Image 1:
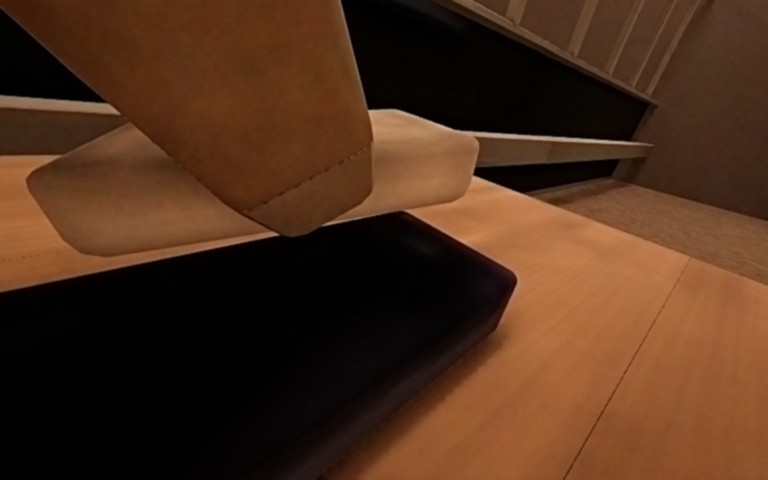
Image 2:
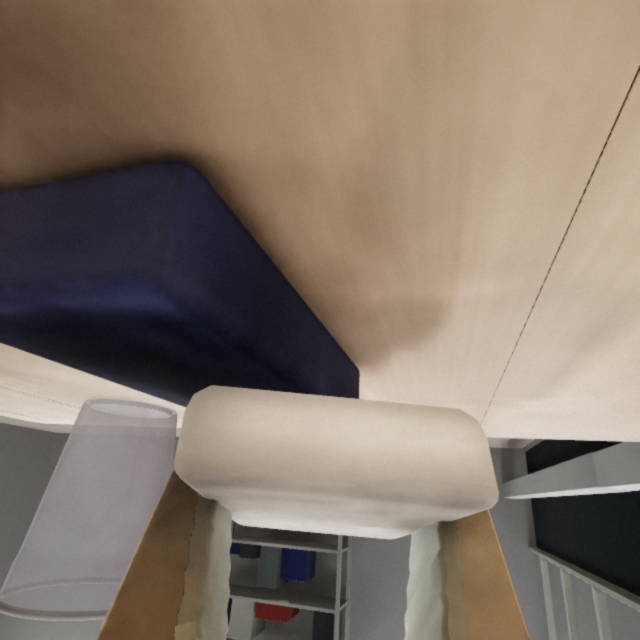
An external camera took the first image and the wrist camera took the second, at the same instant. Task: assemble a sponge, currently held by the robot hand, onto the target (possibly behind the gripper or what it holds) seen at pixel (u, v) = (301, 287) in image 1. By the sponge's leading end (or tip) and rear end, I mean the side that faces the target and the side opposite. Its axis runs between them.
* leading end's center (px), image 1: (300, 190)
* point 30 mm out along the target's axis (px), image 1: (303, 172)
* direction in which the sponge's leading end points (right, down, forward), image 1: [-0.02, 0.85, 0.53]
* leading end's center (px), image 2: (325, 446)
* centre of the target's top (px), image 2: (214, 391)
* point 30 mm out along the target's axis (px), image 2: (196, 497)
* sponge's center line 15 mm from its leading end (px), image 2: (321, 499)
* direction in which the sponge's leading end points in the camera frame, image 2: [0.08, -0.85, 0.52]
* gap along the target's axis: 13.4 mm
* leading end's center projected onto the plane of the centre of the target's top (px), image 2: (327, 401)
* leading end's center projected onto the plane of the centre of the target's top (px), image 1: (299, 226)

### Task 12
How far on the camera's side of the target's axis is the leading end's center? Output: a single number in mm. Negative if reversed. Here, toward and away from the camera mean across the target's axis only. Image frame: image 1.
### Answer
-35.2

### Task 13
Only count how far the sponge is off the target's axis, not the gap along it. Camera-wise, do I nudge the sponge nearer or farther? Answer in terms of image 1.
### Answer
nearer

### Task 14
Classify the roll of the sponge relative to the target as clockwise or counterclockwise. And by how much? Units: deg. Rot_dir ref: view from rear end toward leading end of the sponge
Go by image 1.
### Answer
20° clockwise

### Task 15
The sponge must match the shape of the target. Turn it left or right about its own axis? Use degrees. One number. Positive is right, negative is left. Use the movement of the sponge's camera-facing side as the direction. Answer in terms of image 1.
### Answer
20

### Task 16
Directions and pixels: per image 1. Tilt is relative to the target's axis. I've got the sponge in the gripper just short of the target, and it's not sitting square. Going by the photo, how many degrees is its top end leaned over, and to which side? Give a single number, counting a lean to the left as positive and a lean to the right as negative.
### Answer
8°

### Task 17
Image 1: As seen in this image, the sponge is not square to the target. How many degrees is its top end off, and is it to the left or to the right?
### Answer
8 degrees, to the left

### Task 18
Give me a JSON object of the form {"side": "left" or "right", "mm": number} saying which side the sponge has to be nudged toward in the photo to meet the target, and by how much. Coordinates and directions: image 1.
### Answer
{"side": "right", "mm": 0.6}

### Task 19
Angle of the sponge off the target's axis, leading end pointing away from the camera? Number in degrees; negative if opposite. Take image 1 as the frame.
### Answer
2

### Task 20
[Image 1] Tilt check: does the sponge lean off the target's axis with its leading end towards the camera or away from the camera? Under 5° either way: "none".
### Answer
none

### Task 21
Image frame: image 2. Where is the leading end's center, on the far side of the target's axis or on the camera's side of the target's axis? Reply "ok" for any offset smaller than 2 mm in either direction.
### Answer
ok

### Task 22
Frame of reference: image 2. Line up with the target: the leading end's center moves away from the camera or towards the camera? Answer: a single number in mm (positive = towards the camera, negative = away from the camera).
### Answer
0.6
